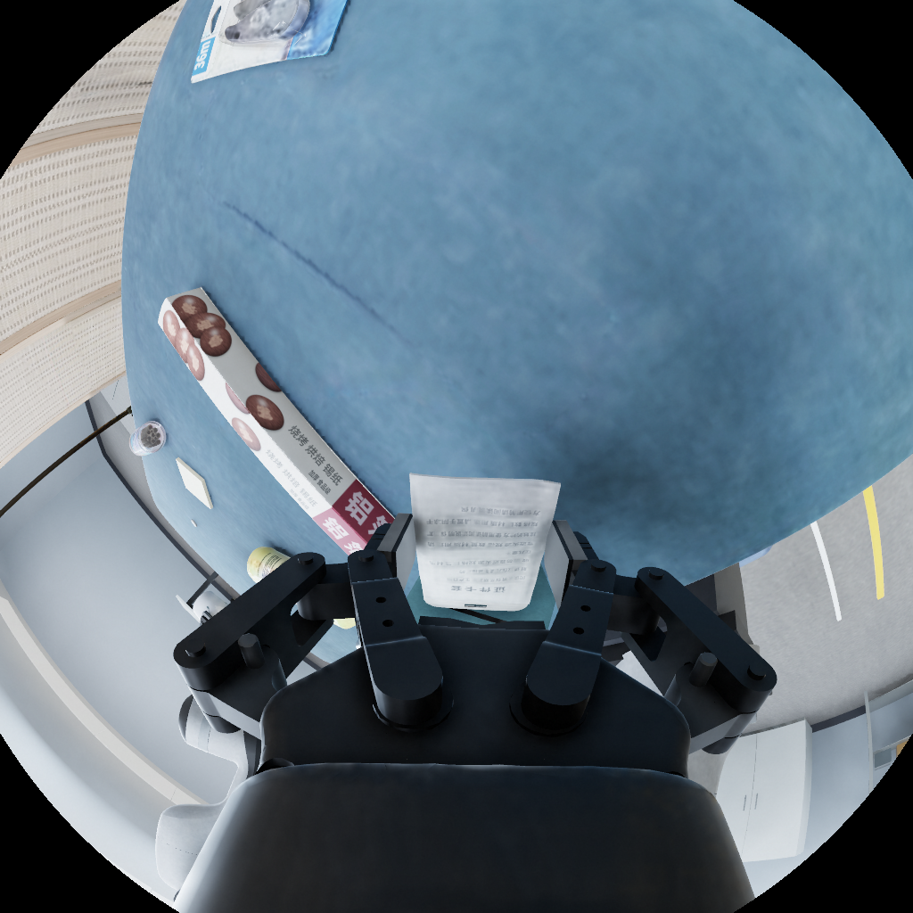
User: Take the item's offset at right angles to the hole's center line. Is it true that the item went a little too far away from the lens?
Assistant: No
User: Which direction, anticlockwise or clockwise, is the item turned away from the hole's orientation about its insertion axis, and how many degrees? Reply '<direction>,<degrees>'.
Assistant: anticlockwise,17.7
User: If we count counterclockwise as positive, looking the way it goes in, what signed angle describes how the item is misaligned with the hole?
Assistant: 17.7°
